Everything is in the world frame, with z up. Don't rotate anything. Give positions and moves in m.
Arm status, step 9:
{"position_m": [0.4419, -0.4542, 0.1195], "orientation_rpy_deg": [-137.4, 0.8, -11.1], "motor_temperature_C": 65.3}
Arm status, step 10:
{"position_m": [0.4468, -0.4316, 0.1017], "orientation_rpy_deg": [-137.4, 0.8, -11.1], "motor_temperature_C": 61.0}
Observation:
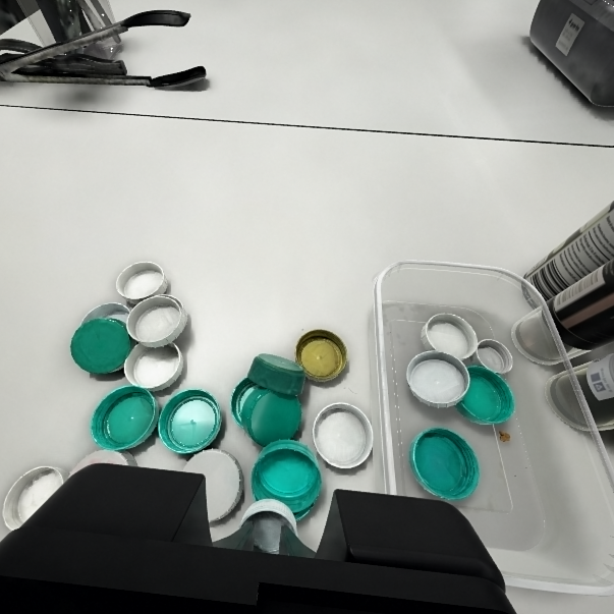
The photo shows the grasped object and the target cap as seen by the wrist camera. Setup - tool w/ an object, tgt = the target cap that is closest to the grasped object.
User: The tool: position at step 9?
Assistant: [0.4419, -0.4542, 0.1195]
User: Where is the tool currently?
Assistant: [0.4468, -0.4316, 0.1017]
